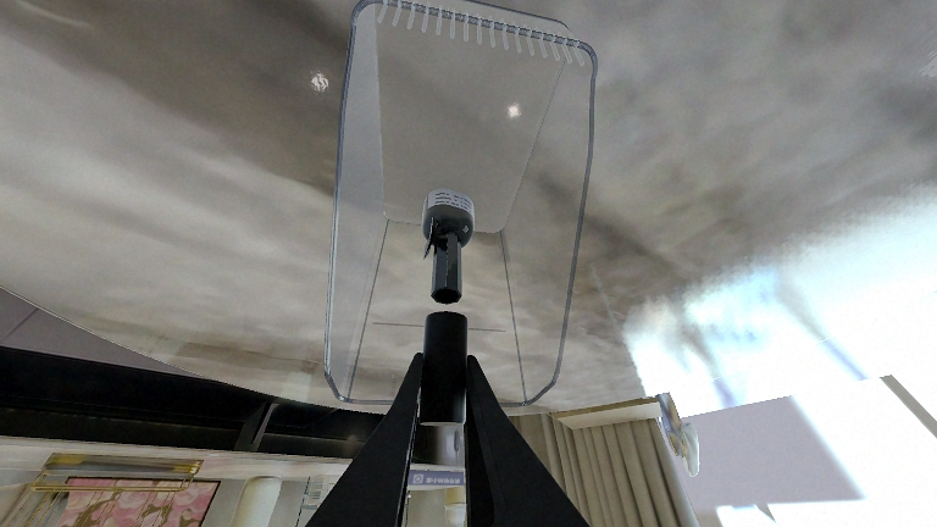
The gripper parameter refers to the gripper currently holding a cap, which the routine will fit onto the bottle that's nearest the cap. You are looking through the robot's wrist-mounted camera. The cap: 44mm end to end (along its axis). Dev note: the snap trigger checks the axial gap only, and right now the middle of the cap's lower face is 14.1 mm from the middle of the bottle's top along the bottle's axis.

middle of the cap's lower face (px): (446, 319)
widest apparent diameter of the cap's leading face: 43 px
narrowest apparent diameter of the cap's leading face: 17 px
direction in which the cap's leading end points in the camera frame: [0.00, -0.83, 0.55]
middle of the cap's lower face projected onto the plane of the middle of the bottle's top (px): (447, 295)
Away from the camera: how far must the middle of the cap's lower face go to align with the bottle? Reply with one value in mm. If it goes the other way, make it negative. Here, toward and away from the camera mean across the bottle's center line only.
0.4
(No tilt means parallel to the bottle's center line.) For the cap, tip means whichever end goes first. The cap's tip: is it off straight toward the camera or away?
Toward, by 8°.
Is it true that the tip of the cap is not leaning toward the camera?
No
